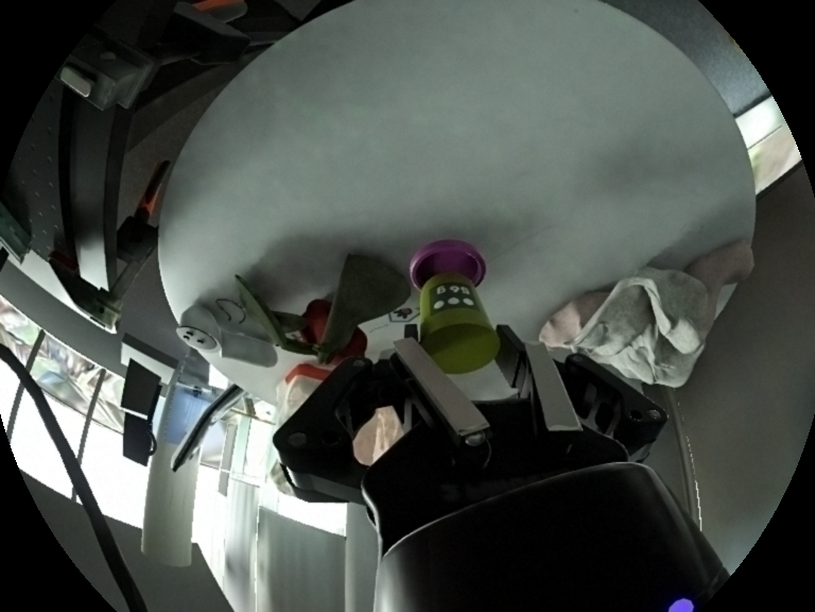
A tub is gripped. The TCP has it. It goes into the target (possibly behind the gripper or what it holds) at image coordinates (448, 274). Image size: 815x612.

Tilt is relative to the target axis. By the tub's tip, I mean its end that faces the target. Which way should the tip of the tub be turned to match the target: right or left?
Right
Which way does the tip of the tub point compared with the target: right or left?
Left
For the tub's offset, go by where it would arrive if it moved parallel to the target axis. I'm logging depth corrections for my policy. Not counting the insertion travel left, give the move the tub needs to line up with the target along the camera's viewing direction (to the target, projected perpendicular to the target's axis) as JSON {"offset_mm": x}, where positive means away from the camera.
{"offset_mm": -12.8}
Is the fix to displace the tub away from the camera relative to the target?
No
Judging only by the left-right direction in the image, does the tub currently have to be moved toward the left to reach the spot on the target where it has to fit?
No
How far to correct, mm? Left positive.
-1.8 mm
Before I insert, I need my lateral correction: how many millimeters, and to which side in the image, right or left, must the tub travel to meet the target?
1.8 mm, right
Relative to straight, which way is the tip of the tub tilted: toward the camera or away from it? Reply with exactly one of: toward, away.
away
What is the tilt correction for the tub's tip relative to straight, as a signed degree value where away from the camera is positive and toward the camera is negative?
-9°
